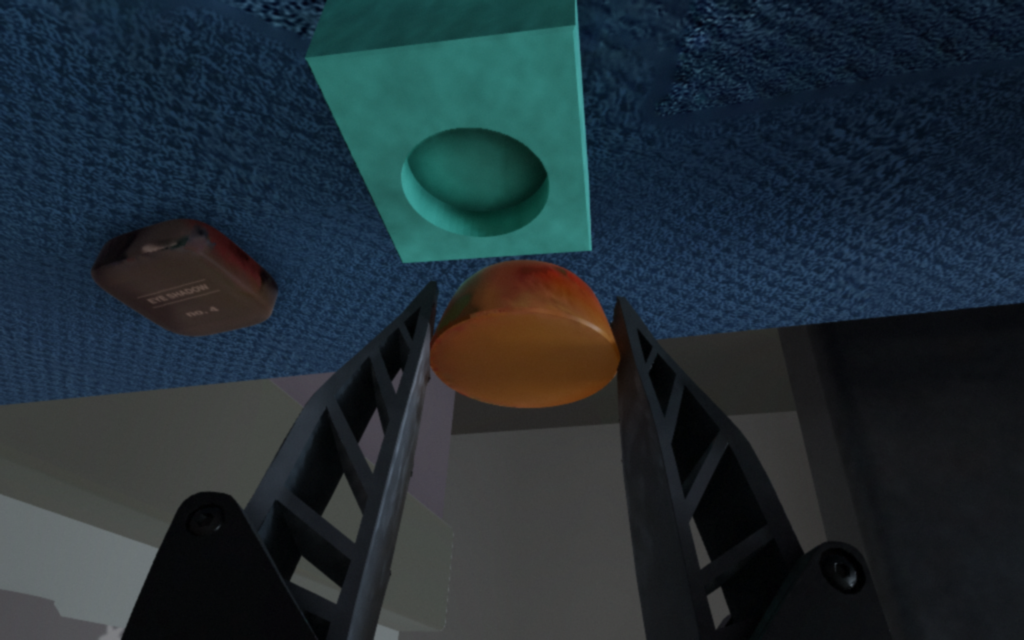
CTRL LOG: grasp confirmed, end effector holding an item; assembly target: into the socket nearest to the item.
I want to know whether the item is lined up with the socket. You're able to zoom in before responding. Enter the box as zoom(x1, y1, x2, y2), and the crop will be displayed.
zoom(200, 70, 700, 570)
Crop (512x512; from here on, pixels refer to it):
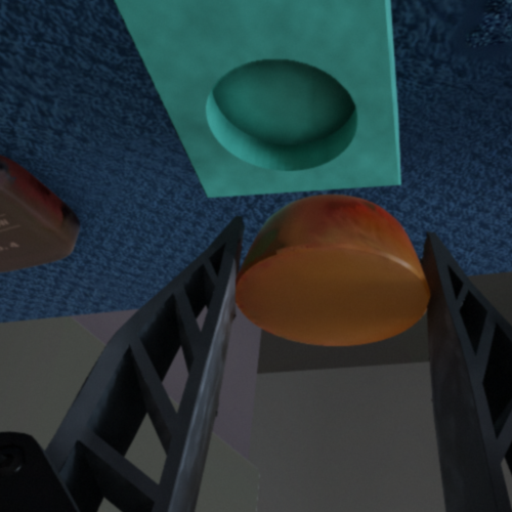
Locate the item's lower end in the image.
(333, 237)
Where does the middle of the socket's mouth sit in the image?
(282, 120)
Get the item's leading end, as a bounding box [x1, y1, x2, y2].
[262, 190, 405, 275]
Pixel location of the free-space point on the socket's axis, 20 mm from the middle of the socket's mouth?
(275, 180)
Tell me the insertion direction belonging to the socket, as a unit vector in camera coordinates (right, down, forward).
[0.04, -0.83, 0.55]
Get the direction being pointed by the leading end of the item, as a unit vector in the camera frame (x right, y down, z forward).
[0.04, -0.82, 0.57]
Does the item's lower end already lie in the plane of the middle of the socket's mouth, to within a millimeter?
no
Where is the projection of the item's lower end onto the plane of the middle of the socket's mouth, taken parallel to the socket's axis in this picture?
(337, 117)
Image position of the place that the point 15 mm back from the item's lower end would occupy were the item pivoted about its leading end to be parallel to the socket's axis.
(331, 296)
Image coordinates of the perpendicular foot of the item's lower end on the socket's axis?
(269, 239)
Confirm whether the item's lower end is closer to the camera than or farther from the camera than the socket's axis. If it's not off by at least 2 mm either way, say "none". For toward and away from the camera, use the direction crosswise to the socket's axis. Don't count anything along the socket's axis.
closer
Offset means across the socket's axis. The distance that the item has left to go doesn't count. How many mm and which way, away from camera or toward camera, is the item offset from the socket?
2.6 mm toward the camera.
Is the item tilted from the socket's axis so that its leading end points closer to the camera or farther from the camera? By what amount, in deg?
farther, 1.0°
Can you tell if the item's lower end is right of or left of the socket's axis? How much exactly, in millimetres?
right, 14.0 mm
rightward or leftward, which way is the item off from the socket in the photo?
rightward
